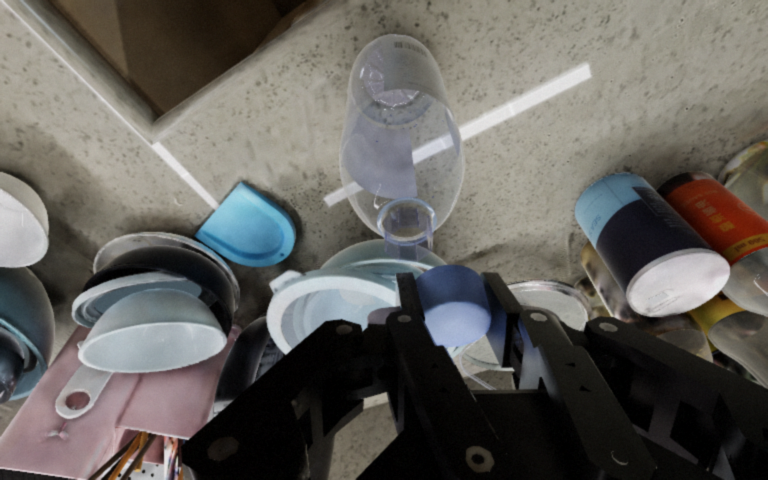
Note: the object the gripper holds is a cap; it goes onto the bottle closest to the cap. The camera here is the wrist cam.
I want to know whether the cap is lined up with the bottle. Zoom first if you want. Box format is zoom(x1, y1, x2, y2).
zoom(350, 220, 510, 380)
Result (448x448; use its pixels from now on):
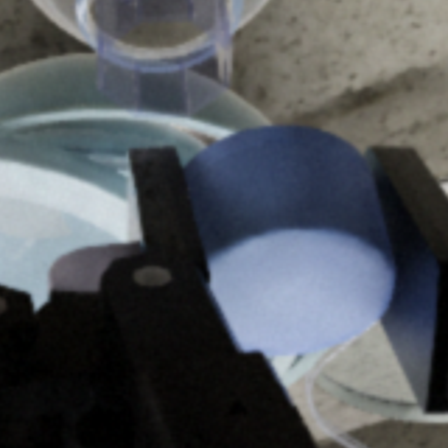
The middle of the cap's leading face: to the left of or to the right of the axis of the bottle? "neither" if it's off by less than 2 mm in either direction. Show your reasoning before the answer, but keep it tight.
Leading end at (272, 196), bottle at (164, 68)
Gap along the axis ≈ 31.5 mm
Pushed straight on, it lands at (248, 61)
Its miss has a component of 83.9 px to the right
Scale that way ≈ 5.87 px/mm
Offset = 83.9 / 5.87 = 14.3 mm
=> Right
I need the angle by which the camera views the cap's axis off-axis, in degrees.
49
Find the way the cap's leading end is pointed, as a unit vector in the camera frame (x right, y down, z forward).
[-0.01, -0.65, 0.76]
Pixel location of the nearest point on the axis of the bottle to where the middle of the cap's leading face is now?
(176, 203)
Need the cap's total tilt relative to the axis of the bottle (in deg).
1
